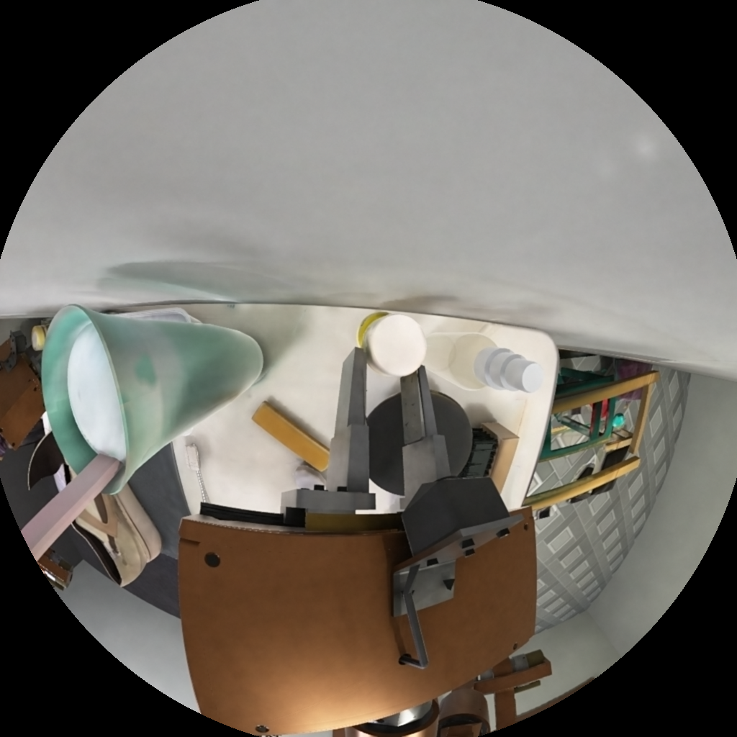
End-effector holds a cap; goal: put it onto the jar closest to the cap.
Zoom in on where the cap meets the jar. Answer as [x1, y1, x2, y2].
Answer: [320, 290, 440, 410]
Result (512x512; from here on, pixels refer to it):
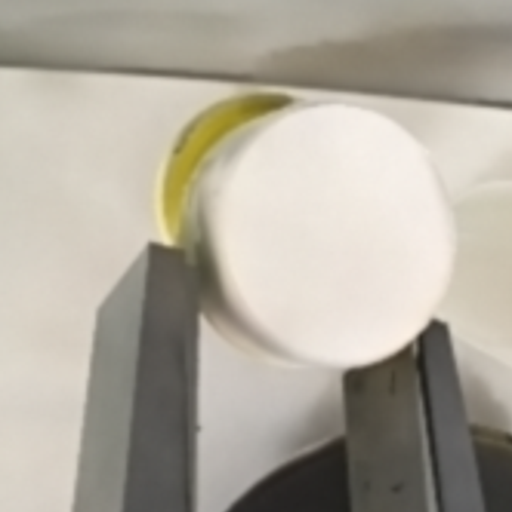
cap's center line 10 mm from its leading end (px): (330, 233)
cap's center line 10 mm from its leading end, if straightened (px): (304, 244)
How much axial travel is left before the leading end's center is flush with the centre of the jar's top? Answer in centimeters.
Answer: Unclear when looking along the axis: about 1.50 to 3.20 cm. A side view would help.
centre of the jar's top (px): (275, 199)
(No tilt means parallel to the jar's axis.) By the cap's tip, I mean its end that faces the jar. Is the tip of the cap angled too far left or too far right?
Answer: Too far left
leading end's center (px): (295, 240)
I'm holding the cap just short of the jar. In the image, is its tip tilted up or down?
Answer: Down
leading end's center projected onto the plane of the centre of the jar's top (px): (279, 233)
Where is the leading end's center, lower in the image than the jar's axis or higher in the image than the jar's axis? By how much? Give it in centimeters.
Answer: lower, 0.49 cm
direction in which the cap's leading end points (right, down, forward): [-0.33, 0.00, 0.94]
